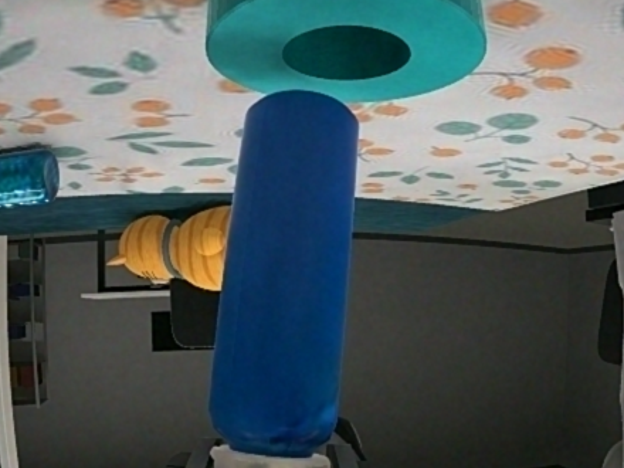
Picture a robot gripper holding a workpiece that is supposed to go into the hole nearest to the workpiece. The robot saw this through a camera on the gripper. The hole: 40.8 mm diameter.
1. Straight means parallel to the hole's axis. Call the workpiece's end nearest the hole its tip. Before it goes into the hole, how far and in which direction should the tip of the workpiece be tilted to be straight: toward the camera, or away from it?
10.8° toward the camera
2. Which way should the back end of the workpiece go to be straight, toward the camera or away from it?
Away from the camera, by 10.8°.
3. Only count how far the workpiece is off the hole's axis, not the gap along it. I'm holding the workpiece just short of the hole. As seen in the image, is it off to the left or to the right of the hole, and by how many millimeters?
To the left, 13.9 mm
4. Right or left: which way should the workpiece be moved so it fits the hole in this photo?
right
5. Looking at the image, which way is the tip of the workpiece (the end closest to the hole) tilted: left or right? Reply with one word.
right
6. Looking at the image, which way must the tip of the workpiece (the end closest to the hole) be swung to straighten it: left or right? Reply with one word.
left
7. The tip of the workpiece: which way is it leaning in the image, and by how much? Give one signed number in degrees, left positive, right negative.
-5.2°
